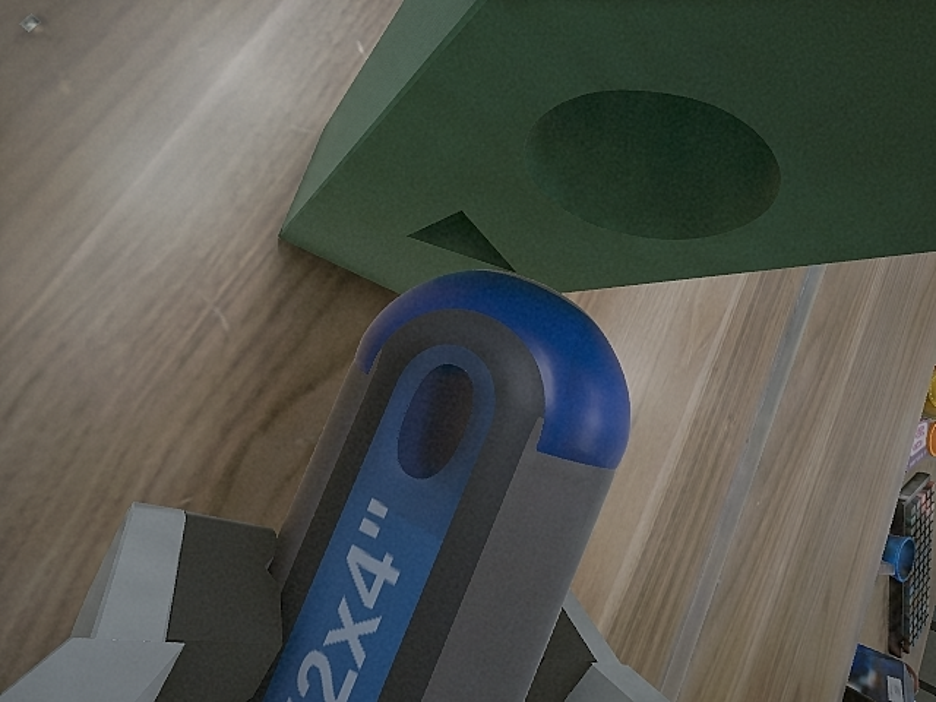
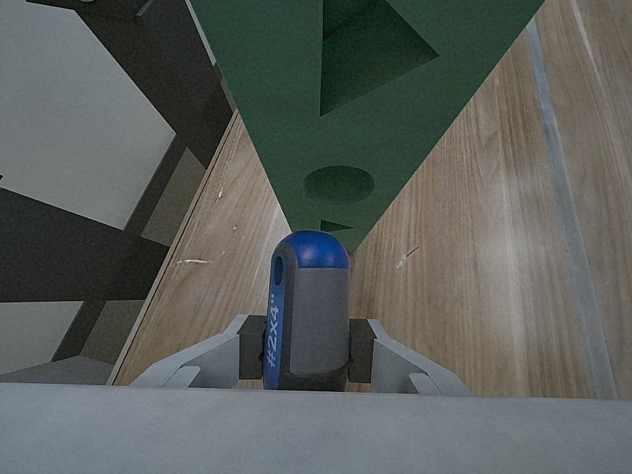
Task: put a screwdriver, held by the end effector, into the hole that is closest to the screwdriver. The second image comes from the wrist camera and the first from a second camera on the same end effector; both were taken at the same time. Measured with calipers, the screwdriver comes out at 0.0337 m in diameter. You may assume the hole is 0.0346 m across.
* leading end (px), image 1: (533, 289)
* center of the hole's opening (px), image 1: (639, 179)
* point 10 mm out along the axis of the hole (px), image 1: (620, 243)
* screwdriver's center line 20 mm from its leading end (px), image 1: (471, 439)
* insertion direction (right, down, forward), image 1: [0.33, -0.93, 0.15]
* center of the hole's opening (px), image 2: (337, 188)
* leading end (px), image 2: (312, 231)
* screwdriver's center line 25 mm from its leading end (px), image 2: (309, 288)
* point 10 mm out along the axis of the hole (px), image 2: (337, 207)
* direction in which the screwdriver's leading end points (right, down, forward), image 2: [0.04, -0.98, 0.18]
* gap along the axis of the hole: 22.3 mm
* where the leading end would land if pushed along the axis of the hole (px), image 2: (314, 188)
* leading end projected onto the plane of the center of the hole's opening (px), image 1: (585, 134)
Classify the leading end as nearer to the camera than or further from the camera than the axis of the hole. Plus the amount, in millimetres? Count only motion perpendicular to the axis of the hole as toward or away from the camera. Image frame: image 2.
0.5 mm nearer
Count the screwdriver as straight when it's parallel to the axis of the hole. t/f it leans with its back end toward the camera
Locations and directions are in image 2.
false
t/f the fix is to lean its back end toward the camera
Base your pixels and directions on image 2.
true
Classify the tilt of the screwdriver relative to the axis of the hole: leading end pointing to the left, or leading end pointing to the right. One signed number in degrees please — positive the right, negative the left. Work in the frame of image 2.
0.4
